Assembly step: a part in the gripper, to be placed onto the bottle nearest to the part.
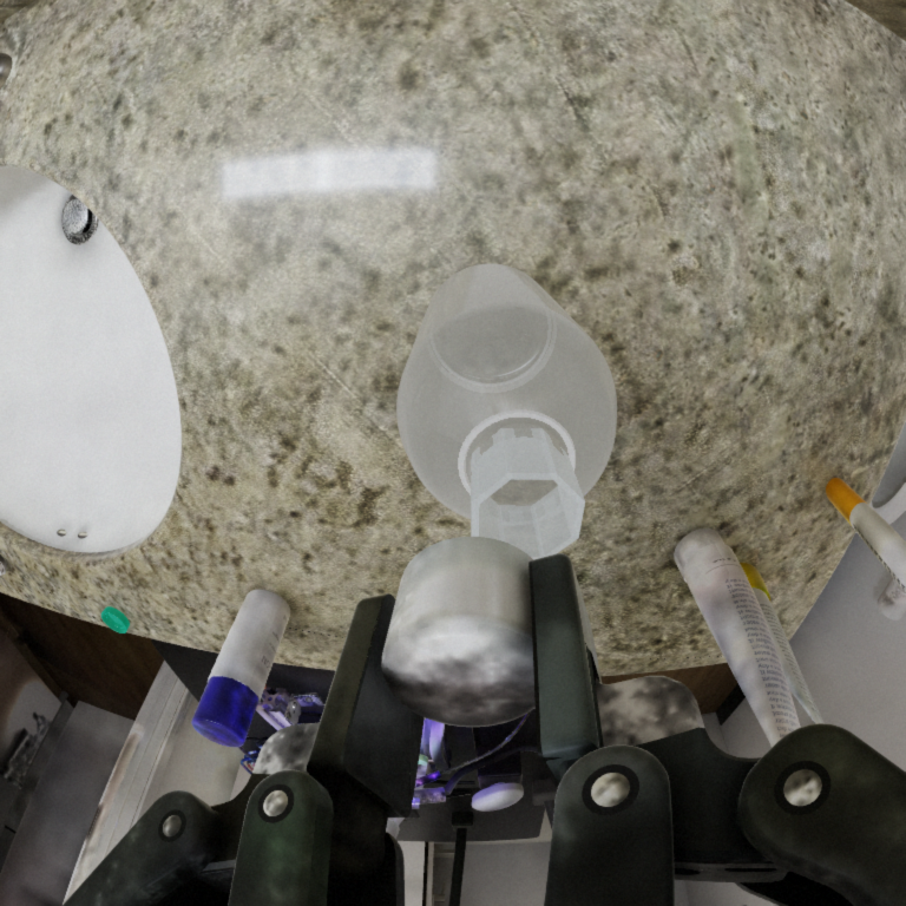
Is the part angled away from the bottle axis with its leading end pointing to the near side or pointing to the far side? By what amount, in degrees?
4° to the far side
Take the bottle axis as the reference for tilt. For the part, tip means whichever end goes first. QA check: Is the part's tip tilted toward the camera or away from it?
The tip is tilted 4° away from the camera.
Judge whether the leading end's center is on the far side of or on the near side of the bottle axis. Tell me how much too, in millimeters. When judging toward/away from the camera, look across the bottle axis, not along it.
10 mm to the far side
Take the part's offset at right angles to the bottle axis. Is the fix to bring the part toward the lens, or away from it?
Toward the lens, 10 mm.
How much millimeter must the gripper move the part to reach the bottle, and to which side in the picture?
12 mm to the right
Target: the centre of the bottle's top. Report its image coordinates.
[527, 521]
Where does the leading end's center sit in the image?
[473, 596]
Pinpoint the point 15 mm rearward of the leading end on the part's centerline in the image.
[469, 654]
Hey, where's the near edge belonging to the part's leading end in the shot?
[465, 536]
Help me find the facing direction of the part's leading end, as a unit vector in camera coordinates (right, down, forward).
[0.07, -0.43, 0.90]
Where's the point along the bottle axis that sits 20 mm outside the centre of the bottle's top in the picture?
[541, 597]
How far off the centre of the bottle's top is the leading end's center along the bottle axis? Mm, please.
9 mm
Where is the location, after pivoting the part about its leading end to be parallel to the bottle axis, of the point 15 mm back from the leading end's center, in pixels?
[474, 658]
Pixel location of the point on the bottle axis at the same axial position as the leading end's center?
[533, 550]
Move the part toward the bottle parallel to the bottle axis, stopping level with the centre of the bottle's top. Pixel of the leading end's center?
[472, 565]
